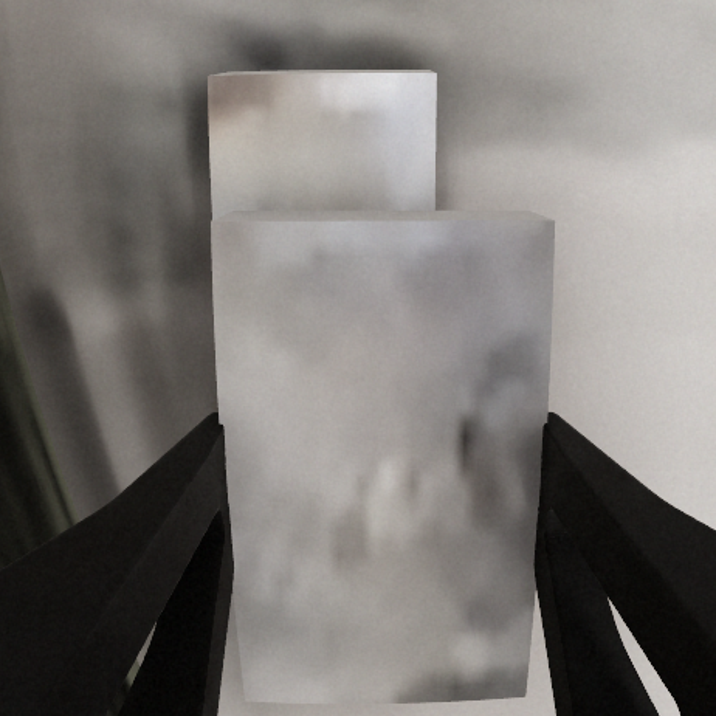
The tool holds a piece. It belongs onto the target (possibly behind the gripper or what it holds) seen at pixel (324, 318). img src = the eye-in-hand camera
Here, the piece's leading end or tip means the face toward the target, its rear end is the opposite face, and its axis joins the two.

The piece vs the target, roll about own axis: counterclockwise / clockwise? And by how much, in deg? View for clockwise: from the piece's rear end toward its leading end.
0°
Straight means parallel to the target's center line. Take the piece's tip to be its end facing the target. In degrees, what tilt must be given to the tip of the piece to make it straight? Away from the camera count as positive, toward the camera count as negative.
-7°
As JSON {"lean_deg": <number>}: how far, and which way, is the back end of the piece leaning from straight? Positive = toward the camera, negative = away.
{"lean_deg": 7}
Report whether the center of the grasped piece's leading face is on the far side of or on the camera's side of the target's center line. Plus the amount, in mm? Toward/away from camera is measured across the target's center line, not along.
far side, 19.1 mm
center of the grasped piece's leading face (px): (382, 450)
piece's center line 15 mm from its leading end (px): (383, 489)
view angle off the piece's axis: 22°
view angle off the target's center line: 20°
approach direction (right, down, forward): [-0.04, -0.23, 0.97]
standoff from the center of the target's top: 7.7 mm
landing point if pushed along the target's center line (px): (381, 428)
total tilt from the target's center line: 7°
